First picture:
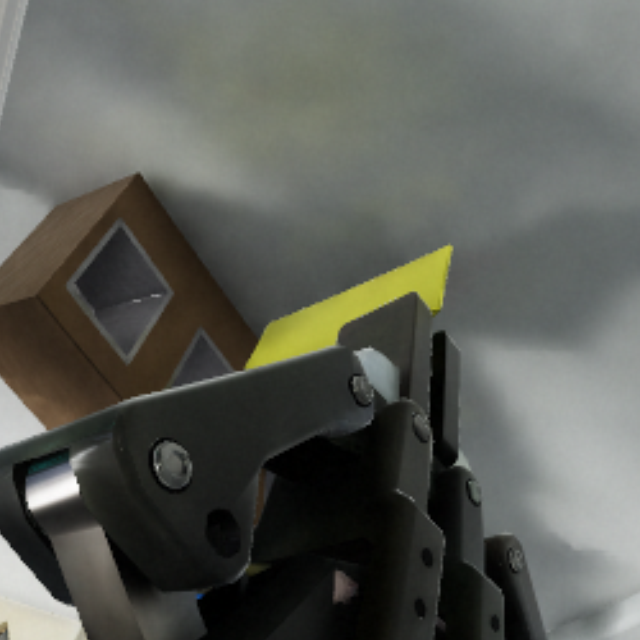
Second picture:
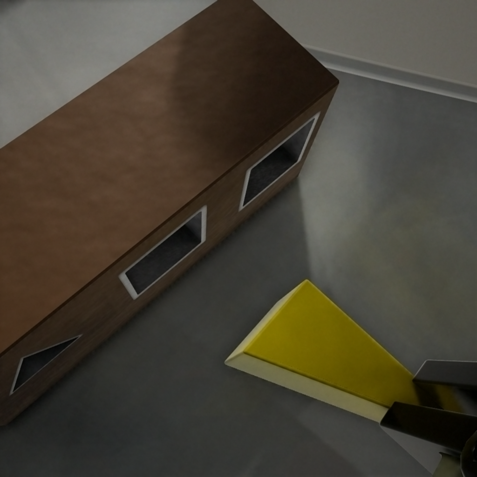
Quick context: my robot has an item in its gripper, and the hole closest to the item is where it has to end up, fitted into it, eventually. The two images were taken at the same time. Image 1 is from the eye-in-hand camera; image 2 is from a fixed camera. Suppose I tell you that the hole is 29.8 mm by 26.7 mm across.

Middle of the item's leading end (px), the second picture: (262, 322)
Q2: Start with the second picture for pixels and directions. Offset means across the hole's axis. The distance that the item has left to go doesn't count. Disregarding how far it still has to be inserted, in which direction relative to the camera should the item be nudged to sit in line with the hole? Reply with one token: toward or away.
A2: away
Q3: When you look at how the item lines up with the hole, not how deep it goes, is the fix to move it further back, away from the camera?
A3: Yes
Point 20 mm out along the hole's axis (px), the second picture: (212, 305)
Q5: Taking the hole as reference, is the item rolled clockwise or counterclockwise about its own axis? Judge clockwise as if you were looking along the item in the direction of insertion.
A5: Clockwise
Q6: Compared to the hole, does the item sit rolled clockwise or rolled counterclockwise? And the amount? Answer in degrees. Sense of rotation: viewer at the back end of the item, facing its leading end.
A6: 6 deg clockwise
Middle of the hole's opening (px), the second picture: (167, 255)
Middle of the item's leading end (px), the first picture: (277, 385)
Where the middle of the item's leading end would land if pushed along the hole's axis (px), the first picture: (186, 400)
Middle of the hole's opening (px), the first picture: (206, 394)
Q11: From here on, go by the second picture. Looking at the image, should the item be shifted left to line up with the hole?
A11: Yes
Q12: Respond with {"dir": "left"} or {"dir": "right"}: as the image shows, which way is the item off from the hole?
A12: {"dir": "right"}
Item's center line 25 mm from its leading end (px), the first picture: (352, 359)
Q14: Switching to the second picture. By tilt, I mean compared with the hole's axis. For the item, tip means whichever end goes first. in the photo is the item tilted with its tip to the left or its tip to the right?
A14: left
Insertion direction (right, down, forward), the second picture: [-0.68, -0.71, 0.18]
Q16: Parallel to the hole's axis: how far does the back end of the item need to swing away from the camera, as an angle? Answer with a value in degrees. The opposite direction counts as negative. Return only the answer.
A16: -5
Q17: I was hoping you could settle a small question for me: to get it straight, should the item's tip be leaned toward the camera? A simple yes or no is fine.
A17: No
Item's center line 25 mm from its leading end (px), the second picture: (331, 387)
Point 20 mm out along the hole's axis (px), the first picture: (258, 386)
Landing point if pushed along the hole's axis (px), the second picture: (181, 235)
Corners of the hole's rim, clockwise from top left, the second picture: (124, 273), (201, 209), (201, 242), (138, 295)
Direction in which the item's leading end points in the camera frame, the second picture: [-0.73, -0.68, 0.09]
